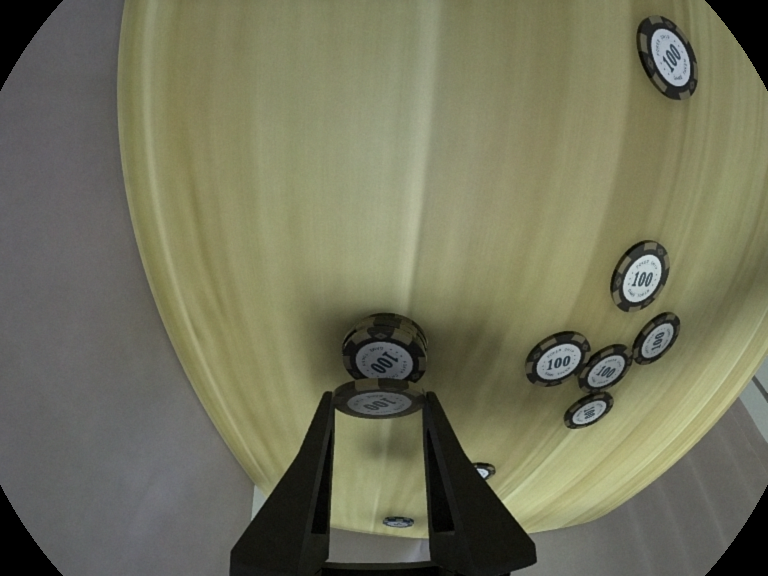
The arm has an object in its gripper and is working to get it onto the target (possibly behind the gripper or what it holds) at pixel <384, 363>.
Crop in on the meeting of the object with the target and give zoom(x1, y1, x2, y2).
zoom(310, 290, 480, 460)
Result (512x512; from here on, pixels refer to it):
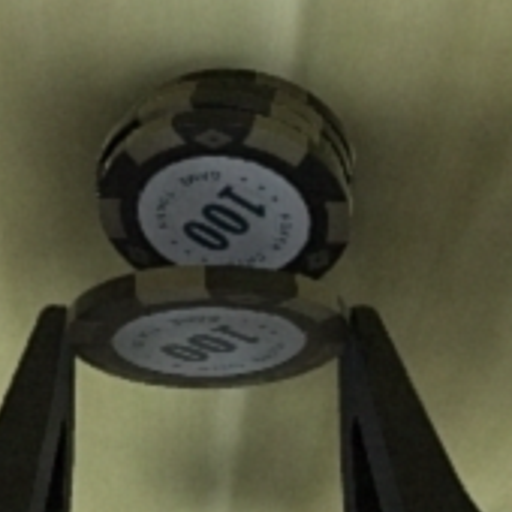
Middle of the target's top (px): [222, 222]
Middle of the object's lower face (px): [208, 324]
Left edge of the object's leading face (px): [66, 320]
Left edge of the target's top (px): [95, 200]
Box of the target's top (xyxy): [98, 121, 352, 304]
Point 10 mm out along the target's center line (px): [215, 269]
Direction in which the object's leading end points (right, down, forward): [-0.02, -0.72, 0.69]
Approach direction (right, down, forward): [0.11, -0.51, 0.86]
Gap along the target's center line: 19.4 mm
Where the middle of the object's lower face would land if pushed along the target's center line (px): [223, 229]
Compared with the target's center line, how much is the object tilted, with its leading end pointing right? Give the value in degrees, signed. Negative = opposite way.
-9
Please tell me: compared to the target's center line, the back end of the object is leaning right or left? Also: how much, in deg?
9° right
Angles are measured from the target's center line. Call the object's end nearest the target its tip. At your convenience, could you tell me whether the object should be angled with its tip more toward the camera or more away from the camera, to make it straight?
Away
